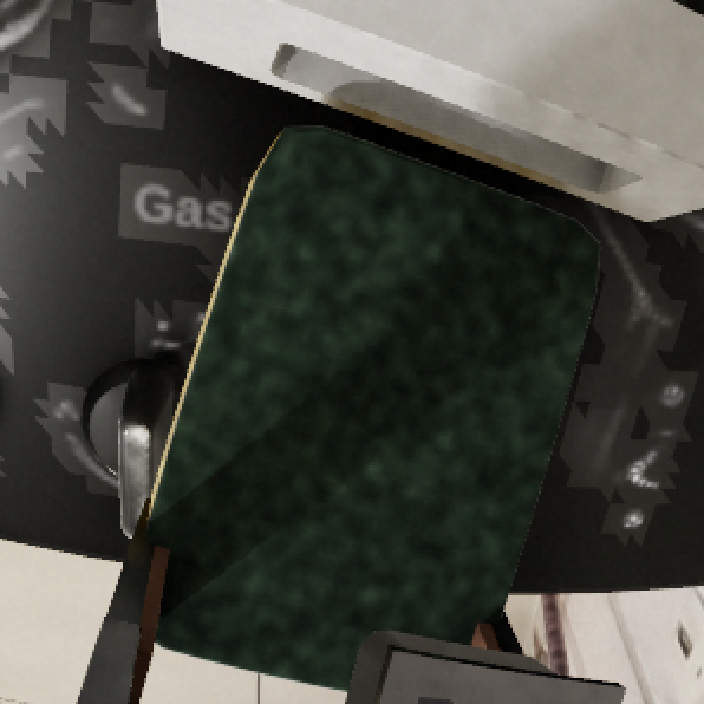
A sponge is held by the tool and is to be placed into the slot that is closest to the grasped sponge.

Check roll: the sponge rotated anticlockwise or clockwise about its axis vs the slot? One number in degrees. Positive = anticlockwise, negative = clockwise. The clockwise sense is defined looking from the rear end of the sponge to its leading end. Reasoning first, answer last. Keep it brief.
Across its leading end, its midline runs from x=302, y=126 to x=572, y=225
Matched to the slot, that would run from x=301, y=126 to x=573, y=225
So it's rolled about 1° clockwise
Answer: -1
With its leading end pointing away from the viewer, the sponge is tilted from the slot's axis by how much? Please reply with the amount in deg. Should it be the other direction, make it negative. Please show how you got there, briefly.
If it were straight, the sponge would be seen about 76° from end-on
It's seen about 77° from end-on
Its rear end leans 77 - 76 = 1° away from the viewer, so its leading end points toward the viewer
Answer: -1
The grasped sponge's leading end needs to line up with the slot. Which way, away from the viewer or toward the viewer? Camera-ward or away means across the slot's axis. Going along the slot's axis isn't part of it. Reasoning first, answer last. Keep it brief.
Leading end at x=442, y=177, slot at x=455, y=123
Gap along the axis ≈ 7.8 mm
Pushed straight in, it lands at x=452, y=143
Its miss has a component of 19.5 px away from the viewer
Scale that way ≈ 1.38 px/mm
Offset = 19.5 / 1.38 = 14.1 mm
Answer: toward
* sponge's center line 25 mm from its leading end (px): x=407, y=288
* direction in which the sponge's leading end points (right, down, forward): [0.28, -0.94, 0.17]
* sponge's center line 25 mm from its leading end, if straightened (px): x=408, y=288
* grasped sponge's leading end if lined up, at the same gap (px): x=444, y=159
